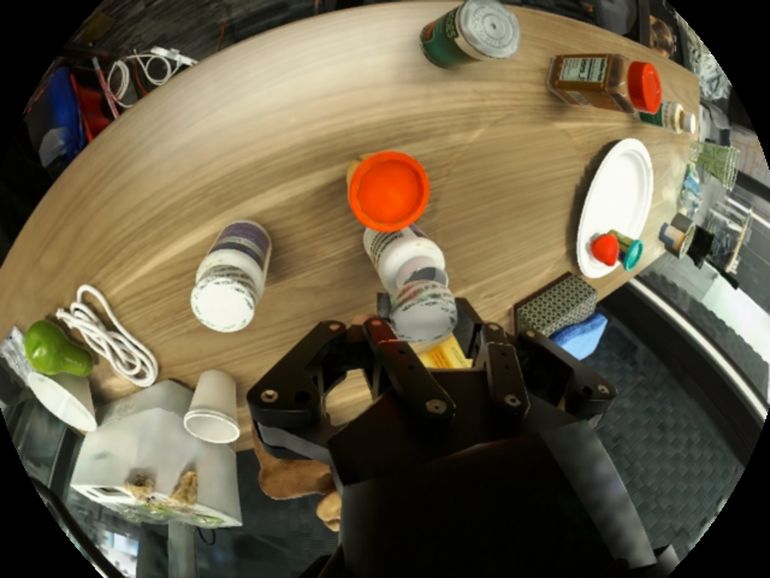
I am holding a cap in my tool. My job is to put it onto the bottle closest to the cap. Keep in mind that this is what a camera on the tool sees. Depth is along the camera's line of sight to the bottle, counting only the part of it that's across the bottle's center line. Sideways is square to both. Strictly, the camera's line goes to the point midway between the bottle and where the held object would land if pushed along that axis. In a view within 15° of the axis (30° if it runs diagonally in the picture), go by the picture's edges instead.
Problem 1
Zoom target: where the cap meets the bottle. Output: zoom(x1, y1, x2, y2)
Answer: zoom(350, 230, 480, 360)
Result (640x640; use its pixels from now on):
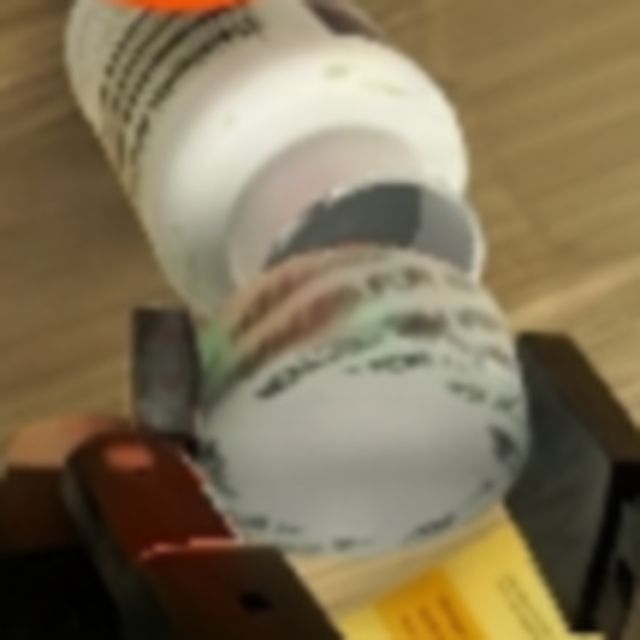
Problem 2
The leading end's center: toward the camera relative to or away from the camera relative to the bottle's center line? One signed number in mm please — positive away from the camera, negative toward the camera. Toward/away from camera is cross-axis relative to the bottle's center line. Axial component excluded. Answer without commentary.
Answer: +2.3
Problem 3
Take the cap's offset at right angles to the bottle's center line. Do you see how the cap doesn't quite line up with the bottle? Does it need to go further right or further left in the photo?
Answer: It needs to go further right.
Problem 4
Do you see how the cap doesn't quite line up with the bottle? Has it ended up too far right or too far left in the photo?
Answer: It's ended up too far left.
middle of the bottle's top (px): [373, 282]
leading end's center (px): [352, 358]
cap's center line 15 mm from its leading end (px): [365, 449]
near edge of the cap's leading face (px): [281, 255]
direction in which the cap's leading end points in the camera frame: [0.00, -0.67, 0.74]
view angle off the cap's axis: 46°
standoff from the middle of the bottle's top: 7.0 mm
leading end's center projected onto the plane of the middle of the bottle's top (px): [332, 326]
